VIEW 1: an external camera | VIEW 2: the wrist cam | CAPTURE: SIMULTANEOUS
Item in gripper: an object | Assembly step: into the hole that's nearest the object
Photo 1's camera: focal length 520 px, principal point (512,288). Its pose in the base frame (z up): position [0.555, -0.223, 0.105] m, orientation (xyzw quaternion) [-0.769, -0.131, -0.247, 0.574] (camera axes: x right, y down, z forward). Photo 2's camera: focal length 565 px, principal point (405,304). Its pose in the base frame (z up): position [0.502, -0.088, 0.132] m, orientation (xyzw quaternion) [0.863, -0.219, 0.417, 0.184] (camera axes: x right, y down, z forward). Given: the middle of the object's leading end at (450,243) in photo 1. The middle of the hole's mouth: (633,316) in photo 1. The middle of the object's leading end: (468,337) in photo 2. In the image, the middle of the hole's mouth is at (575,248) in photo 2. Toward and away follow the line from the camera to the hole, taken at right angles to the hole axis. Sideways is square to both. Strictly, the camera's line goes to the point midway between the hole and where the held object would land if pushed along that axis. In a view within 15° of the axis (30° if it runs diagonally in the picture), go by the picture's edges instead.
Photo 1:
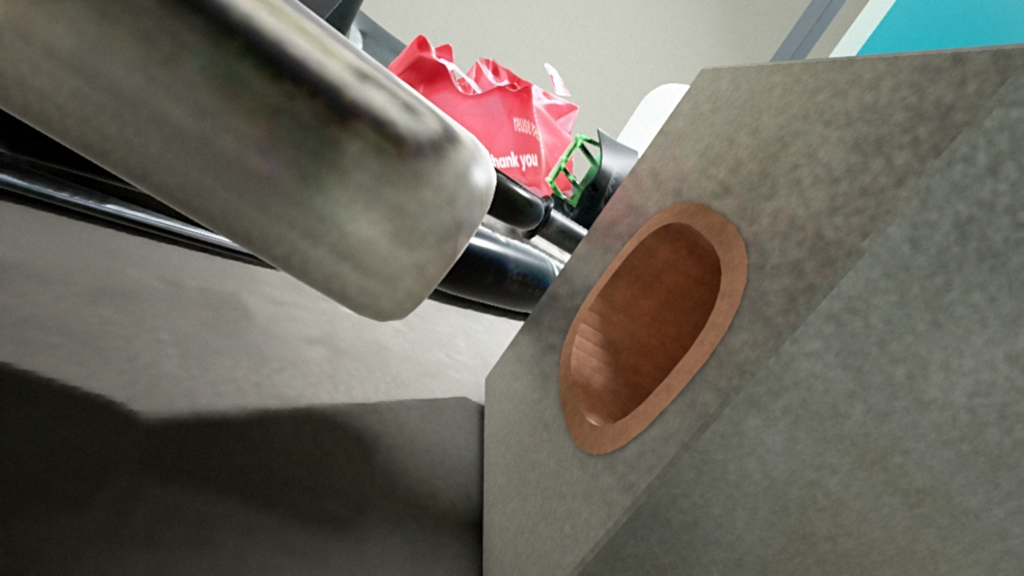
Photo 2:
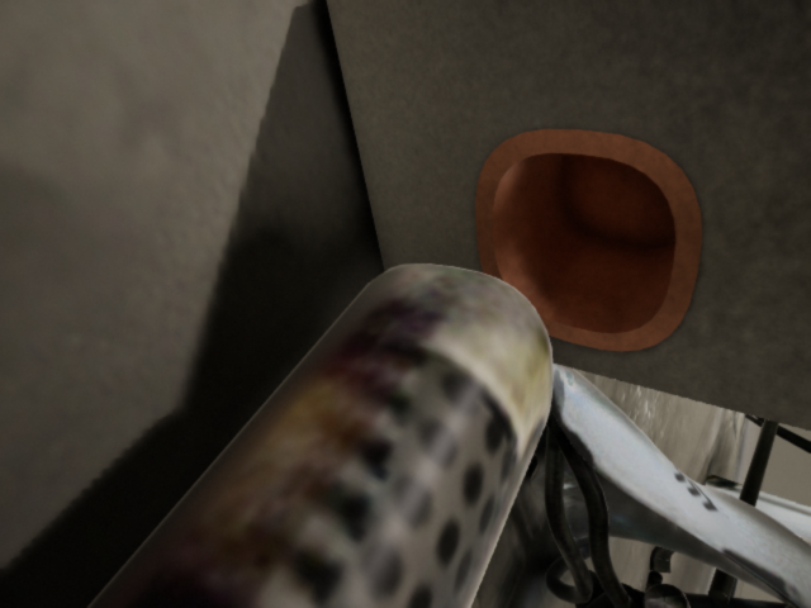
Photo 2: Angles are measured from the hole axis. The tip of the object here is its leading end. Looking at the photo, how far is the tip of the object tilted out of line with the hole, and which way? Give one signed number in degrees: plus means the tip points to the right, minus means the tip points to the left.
-6°
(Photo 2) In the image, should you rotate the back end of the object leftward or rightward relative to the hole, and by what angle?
Leftward, 6°
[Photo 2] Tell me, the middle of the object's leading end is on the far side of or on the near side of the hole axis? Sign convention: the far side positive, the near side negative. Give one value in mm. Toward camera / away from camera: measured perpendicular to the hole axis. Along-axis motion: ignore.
2.5
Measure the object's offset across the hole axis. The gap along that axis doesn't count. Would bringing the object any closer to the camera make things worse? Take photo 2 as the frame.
No
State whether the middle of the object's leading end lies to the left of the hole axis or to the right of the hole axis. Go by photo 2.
Left
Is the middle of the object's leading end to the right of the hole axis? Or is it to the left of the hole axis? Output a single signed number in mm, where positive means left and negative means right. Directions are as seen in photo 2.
4.8
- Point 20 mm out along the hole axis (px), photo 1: (536,258)
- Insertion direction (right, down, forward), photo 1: [0.84, 0.48, 0.23]
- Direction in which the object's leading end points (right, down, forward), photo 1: [0.79, 0.53, 0.31]
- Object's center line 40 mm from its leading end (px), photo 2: (328,557)
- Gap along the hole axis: 33.2 mm
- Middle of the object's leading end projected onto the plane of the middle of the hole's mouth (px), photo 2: (549,242)
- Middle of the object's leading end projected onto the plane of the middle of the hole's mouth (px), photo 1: (614,338)
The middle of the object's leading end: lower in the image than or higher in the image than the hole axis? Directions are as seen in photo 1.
Lower
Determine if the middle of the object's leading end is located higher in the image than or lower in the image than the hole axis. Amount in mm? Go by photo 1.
Lower, 5.0 mm
